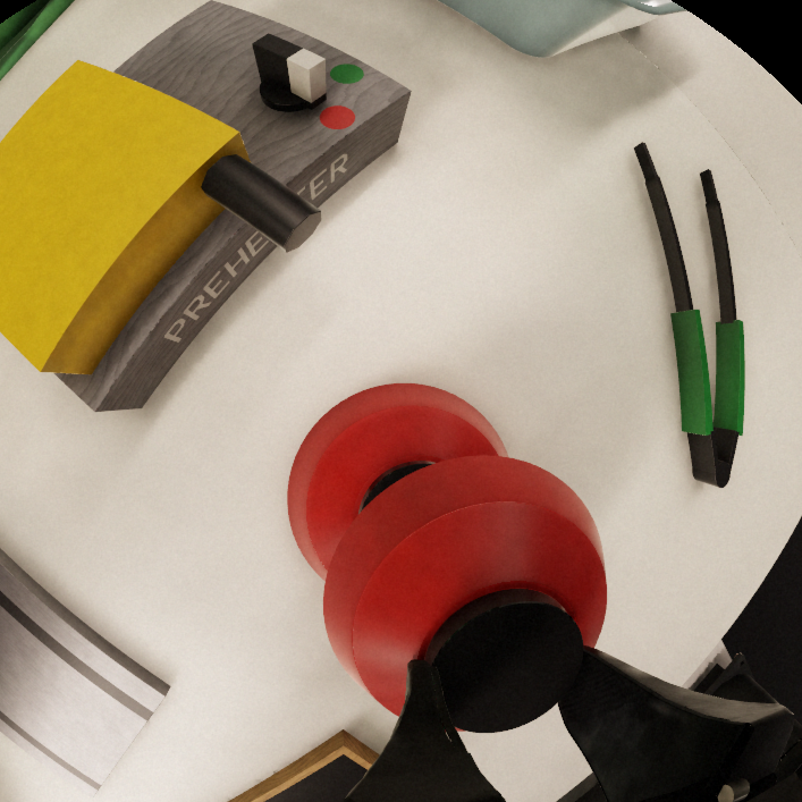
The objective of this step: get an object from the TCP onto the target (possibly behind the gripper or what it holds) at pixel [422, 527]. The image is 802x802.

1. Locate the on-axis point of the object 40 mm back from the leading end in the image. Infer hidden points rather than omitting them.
(509, 675)

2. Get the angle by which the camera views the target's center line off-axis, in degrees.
20°

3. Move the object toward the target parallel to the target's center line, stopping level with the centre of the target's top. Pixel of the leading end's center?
(461, 586)

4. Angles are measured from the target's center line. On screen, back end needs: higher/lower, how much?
Higher, 2°

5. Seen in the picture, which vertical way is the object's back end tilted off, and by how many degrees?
Down, 2°

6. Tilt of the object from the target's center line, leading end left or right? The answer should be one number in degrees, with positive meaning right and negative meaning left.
2

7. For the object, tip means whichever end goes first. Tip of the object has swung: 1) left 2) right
2

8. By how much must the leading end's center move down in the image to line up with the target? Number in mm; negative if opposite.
-24.2

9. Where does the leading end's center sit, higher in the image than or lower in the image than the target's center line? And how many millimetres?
Lower, 24.2 mm

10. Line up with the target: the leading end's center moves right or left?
Left
